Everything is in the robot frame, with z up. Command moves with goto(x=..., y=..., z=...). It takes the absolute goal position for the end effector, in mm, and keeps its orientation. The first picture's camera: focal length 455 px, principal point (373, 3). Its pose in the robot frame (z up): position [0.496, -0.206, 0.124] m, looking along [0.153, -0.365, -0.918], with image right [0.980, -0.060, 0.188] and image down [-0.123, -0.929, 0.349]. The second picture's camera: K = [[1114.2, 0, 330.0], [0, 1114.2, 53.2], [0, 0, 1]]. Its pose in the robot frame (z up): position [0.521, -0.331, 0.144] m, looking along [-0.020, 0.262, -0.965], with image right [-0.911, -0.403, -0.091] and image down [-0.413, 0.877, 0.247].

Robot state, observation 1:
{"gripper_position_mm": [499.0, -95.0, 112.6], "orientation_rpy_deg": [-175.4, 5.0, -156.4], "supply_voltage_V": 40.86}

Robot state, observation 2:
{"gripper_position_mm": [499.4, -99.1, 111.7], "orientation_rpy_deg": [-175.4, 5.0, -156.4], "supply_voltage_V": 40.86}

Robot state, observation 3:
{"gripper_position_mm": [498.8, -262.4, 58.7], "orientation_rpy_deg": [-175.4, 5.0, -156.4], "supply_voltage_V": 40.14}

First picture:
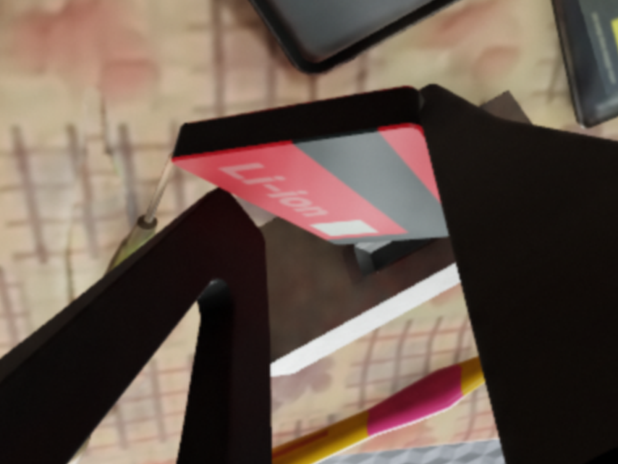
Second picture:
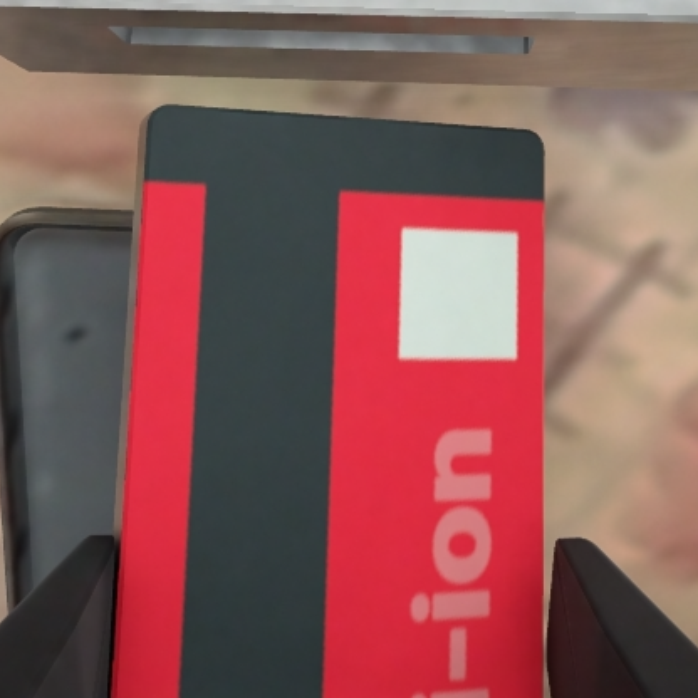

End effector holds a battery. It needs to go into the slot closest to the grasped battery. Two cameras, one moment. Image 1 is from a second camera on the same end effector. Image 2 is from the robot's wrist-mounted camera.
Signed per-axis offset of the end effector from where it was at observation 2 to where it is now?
[-0.6, -163.3, -53.0]
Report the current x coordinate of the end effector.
498.8 mm
